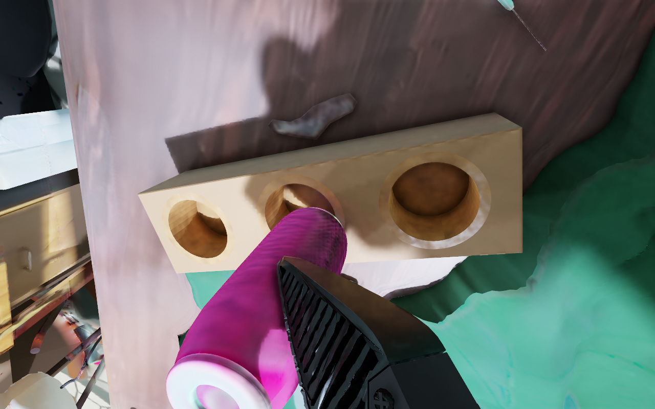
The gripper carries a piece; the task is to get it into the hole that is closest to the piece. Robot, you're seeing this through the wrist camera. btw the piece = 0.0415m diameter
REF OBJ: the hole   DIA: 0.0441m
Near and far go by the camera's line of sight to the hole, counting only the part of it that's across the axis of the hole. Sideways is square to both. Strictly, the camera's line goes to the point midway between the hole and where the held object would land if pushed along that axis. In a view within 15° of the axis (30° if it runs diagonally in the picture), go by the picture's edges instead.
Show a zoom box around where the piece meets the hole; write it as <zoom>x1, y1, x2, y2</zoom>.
<zoom>110, 49, 470, 409</zoom>
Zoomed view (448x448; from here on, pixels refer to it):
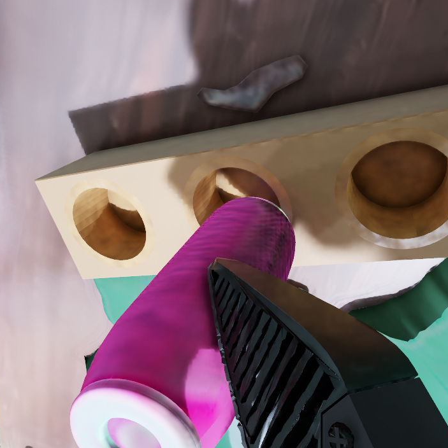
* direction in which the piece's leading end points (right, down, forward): [0.22, -0.34, 0.92]
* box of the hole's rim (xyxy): [193, 167, 281, 250]
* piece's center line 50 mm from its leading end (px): x=217, y=296
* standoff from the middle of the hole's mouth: 4.5 mm
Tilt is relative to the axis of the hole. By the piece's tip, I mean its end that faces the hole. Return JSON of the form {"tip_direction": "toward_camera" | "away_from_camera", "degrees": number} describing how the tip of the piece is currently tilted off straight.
{"tip_direction": "away_from_camera", "degrees": 5}
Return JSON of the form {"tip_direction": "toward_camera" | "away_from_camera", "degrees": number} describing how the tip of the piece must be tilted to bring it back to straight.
{"tip_direction": "toward_camera", "degrees": 5}
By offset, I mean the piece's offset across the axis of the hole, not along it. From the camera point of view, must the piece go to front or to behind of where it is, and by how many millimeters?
To front, 1.8 mm
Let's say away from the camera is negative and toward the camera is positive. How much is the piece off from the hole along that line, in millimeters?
-1.8 mm
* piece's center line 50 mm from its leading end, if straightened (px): x=214, y=304
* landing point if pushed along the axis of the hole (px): x=257, y=228
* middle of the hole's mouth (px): x=236, y=211
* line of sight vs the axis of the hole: 33 degrees
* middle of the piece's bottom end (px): x=254, y=233
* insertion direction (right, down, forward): [0.24, -0.40, 0.88]
